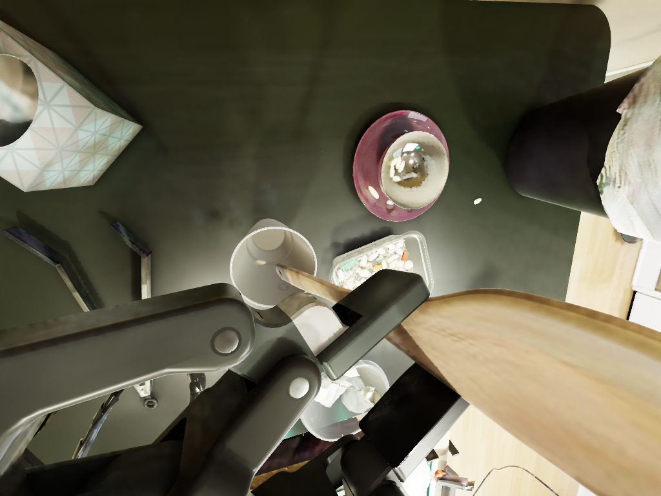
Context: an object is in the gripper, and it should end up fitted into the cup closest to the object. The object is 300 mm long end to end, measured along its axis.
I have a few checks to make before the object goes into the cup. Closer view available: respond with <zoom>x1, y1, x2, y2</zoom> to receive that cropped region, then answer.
<zoom>200, 210, 360, 370</zoom>
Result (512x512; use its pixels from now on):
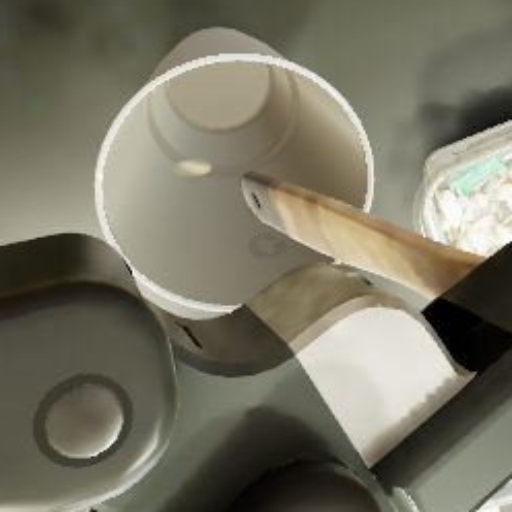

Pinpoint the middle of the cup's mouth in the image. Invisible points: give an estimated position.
(240, 188)

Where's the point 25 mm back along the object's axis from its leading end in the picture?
(272, 205)

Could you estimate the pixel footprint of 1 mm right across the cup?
2.9

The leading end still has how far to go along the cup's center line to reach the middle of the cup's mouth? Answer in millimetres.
19.8 mm

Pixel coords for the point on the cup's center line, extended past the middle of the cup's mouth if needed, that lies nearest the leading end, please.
(244, 208)

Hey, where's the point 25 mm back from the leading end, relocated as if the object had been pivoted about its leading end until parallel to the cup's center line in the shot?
(261, 224)

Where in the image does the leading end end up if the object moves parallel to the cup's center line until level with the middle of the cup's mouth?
(249, 177)

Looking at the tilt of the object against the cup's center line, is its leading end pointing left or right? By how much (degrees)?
11 degrees left

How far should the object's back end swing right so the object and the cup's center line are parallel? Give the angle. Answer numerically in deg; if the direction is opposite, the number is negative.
-11

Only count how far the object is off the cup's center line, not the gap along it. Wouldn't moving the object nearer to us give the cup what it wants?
No

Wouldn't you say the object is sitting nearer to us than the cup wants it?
Yes

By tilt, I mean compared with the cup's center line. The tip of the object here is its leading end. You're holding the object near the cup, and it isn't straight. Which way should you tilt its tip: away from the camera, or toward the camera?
toward

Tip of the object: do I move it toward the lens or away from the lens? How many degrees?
Toward the lens, 12°
